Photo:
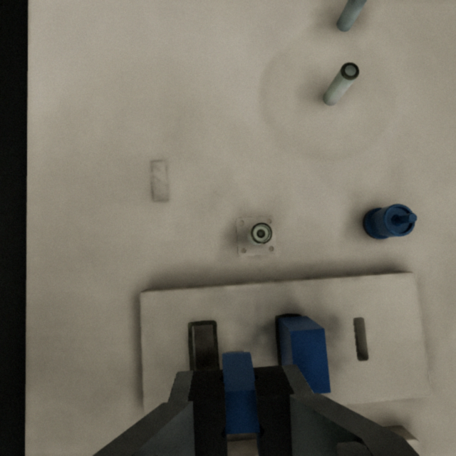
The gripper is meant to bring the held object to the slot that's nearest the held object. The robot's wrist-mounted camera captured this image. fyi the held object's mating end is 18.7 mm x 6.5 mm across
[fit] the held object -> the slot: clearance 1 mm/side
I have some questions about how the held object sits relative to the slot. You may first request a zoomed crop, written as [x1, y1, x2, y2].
[150, 266, 340, 456]
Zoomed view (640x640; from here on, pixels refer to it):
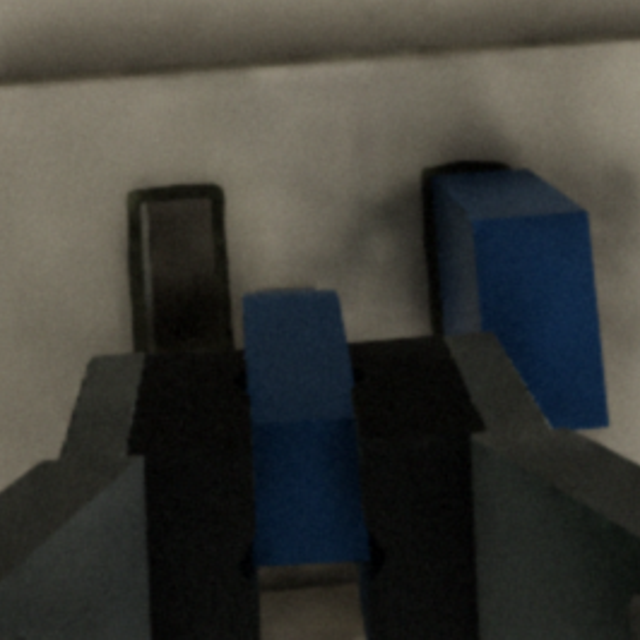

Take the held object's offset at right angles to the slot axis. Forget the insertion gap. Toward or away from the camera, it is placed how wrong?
Too far away from the camera

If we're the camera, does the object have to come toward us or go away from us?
toward us

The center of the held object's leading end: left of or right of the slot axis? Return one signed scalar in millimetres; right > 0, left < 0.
+12

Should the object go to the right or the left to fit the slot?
It should go to the left.

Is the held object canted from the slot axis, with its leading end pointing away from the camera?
Yes

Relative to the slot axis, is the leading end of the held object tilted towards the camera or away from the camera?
Away

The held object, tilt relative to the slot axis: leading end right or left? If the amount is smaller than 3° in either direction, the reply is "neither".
neither

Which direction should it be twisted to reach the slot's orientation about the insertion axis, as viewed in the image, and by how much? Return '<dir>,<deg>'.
counterclockwise,2

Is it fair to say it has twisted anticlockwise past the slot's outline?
No

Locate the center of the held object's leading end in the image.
[290, 381]

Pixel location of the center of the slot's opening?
[180, 288]

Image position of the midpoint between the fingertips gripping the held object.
[294, 411]

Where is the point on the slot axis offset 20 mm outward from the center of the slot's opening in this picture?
[168, 367]

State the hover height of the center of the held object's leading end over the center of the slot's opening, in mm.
10 mm

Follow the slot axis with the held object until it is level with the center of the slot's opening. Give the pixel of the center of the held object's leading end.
[284, 341]
